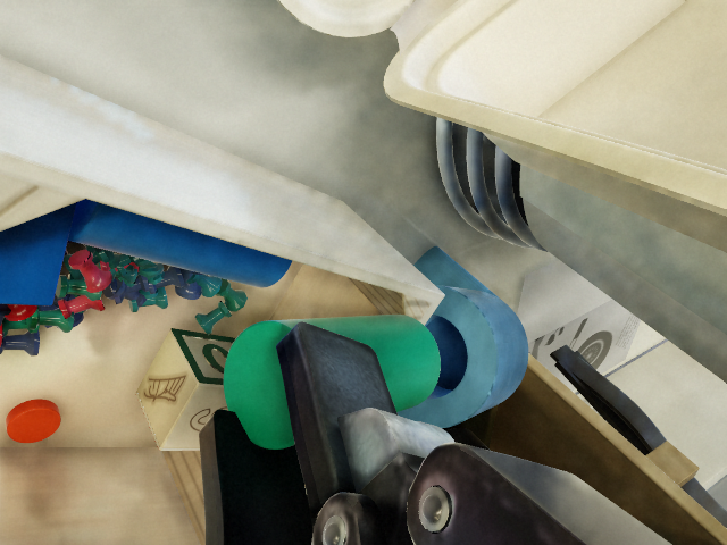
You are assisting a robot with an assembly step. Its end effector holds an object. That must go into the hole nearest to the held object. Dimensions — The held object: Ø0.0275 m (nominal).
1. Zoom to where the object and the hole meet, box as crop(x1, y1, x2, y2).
crop(160, 155, 550, 545)
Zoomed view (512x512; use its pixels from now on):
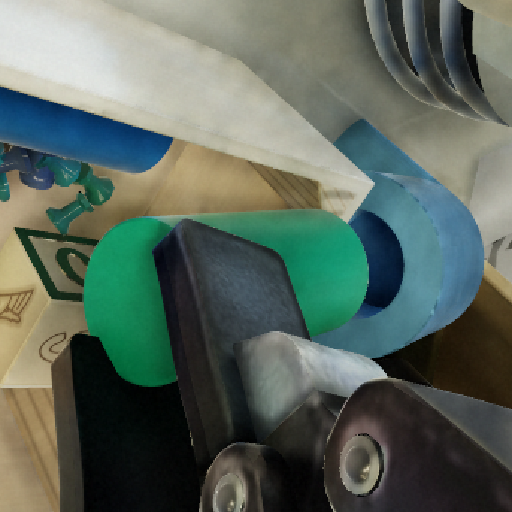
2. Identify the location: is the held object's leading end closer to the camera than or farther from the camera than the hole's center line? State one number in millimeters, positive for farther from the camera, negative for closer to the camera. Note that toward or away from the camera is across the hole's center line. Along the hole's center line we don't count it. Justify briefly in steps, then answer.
Leading end at (314, 269), hole at (350, 263)
Gap along the axis ≈ 36.3 mm
Pushed straight in, it lands at (370, 261)
Its miss has a component of 20.3 px closer to the camera
Scale that way ≈ 3.52 px/mm
Offset = 20.3 / 3.52 = 5.8 mm
=> -5.8
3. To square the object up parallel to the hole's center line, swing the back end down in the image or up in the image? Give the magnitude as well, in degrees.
Up, 1°
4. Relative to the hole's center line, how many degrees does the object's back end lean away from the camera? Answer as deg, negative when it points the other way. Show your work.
Leading end at (314, 269)
50 mm back along its center line: (166, 296)
If it were straight, that would be at (191, 289)
The difference has a component of 26.3 px farther from the camera
At about 4.93 px/mm, that's 26.3 / 4.93 = 5.3 mm
Its back end leans asin(5.3 / 50) = 6° that way, so its leading end points closer to the camera
=> 6
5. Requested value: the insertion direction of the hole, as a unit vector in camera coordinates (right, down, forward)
[0.46, 0.07, 0.88]
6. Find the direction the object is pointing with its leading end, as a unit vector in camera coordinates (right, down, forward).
[0.55, 0.03, 0.83]
